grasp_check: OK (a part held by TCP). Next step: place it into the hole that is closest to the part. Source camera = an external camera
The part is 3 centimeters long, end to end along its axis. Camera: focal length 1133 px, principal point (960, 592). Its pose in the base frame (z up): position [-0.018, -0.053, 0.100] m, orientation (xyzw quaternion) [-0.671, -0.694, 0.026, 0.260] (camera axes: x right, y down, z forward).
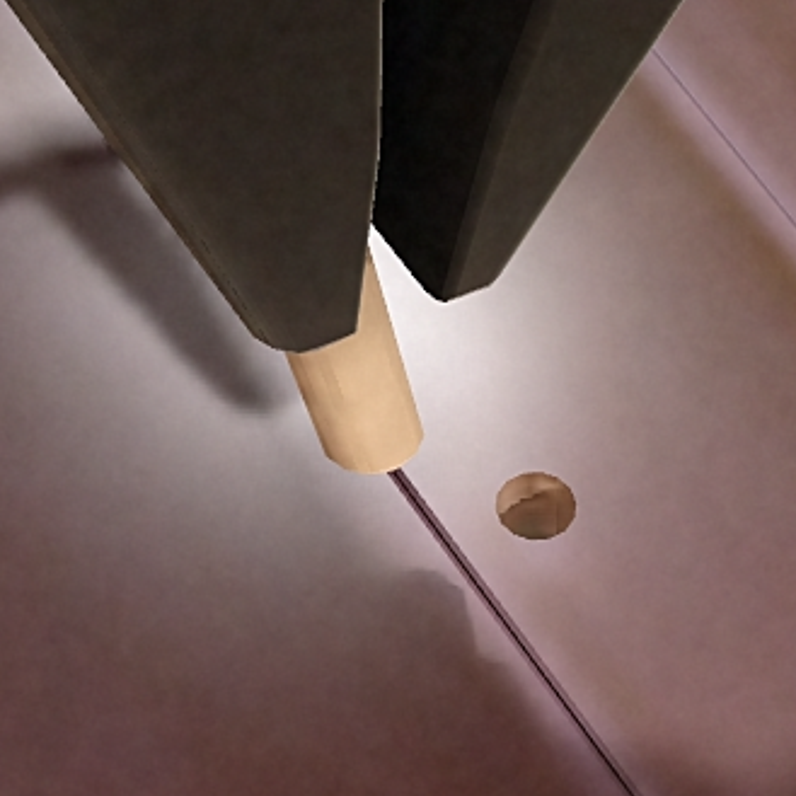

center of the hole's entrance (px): (536, 506)
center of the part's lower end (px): (376, 445)
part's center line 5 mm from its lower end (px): (355, 386)
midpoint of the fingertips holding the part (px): (321, 229)
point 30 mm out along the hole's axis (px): (537, 228)
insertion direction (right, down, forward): [-0.33, 0.38, 0.86]
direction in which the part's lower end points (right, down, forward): [-0.17, 0.58, 0.80]
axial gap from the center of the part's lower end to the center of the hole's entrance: 9.6 mm
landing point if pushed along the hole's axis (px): (393, 515)
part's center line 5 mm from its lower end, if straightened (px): (365, 402)
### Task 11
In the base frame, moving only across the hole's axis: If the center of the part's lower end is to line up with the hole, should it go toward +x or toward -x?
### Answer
-x
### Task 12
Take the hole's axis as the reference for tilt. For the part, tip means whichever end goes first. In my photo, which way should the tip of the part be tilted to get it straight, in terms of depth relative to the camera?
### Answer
Away from the camera
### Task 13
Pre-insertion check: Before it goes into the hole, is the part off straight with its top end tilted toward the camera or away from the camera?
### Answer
Its top end is tilted 14° away from the camera.
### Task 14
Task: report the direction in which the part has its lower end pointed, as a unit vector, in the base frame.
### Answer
[0.21, 0.14, -0.97]
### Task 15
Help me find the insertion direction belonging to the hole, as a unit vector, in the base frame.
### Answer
[0.00, 0.00, -1.00]
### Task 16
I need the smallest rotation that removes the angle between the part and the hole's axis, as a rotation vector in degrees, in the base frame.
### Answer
[-8, 12, 0]
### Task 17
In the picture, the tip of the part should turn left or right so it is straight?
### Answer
left
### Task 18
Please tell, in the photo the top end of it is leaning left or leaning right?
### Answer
left
